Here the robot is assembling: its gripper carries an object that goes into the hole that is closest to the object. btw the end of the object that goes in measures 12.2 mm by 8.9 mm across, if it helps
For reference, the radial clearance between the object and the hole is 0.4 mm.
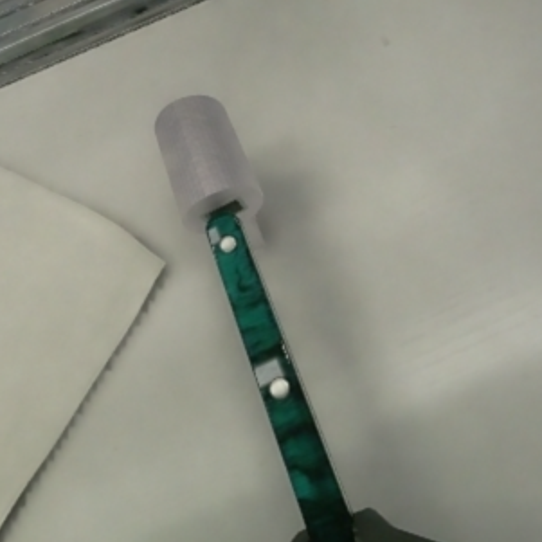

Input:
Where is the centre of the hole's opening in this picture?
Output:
(224, 212)

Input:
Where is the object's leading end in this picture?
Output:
(220, 216)

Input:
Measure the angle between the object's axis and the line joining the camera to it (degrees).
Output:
68 deg

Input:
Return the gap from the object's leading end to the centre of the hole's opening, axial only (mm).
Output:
1 mm

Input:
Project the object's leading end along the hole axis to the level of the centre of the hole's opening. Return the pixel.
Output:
(219, 213)

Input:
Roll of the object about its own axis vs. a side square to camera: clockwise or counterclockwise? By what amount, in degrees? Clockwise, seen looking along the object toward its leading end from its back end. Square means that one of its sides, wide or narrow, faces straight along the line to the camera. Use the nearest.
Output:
Counterclockwise, 11 deg

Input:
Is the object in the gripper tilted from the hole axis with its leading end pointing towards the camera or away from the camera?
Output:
Towards

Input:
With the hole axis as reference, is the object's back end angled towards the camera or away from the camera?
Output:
Away
